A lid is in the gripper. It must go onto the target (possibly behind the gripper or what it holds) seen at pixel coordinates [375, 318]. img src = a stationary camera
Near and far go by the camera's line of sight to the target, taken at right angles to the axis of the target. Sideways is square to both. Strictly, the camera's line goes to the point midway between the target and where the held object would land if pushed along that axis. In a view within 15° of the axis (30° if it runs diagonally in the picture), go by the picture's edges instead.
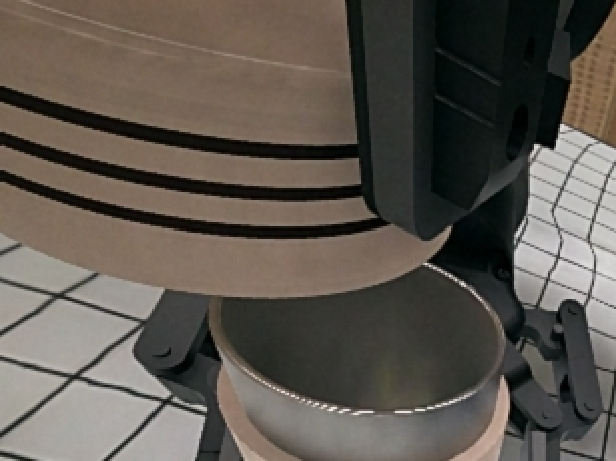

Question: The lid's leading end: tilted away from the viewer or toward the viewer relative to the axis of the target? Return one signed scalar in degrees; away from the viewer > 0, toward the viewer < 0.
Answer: 2
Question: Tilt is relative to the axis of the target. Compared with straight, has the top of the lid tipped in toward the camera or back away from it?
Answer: It has tipped 2 degrees in toward the camera.
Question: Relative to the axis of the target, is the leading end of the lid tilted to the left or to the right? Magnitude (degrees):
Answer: Right, 1°
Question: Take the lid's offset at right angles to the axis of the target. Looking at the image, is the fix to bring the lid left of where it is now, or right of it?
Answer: The fix is to bring it right.
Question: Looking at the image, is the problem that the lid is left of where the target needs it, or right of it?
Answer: It's left of it.
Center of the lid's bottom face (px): (241, 163)
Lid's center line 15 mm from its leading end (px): (206, 46)
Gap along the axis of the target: 25.9 mm
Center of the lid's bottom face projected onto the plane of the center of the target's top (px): (278, 300)
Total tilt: 3°
